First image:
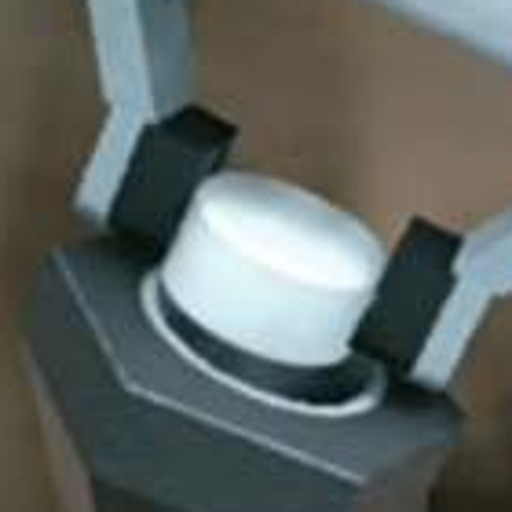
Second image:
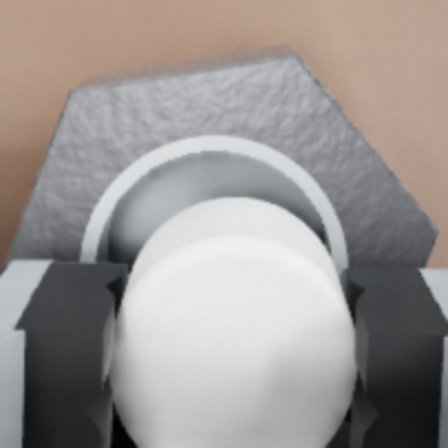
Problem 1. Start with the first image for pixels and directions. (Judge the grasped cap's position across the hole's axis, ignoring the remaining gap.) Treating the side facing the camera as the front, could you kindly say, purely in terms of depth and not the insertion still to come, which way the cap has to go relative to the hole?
Toward the front

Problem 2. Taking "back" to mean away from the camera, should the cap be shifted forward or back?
forward

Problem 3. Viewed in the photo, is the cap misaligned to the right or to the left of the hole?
Left

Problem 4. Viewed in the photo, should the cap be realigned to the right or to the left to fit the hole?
Right

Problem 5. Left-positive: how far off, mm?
2.6 mm
